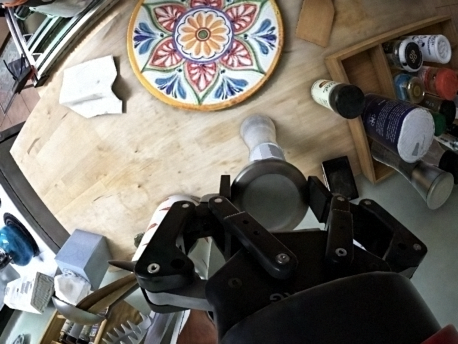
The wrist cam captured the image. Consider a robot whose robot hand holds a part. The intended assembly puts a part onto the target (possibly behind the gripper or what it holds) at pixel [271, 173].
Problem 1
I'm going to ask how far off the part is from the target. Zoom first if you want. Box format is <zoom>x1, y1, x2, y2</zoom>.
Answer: <zoom>210, 130, 330, 250</zoom>
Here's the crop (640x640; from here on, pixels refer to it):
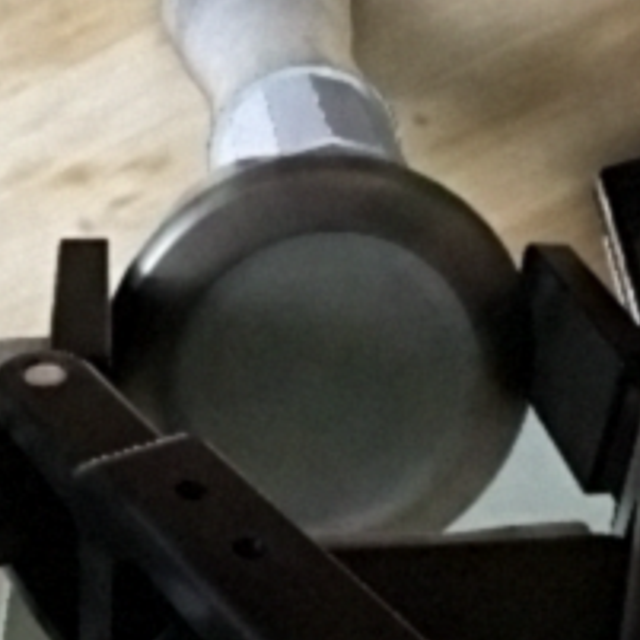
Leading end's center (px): [269, 277]
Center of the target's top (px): [328, 229]
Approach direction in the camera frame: [0.03, -0.45, 0.89]
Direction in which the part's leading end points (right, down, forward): [0.01, -0.20, 0.98]
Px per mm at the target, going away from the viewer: 4.1
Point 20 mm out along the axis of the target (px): [343, 275]
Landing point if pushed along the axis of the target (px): [258, 223]
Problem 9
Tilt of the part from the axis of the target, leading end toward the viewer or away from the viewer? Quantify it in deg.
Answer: Away, 14.5°
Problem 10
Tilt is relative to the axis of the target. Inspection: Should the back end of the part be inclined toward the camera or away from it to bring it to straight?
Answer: The back end should be inclined 14.5° away from the camera.
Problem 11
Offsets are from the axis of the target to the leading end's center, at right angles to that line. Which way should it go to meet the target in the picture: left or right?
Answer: Right
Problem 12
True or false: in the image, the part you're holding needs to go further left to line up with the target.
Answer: False
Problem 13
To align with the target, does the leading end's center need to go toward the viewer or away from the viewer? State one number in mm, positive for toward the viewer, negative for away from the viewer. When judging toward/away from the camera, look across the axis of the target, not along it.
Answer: -6
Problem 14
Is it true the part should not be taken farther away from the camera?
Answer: No
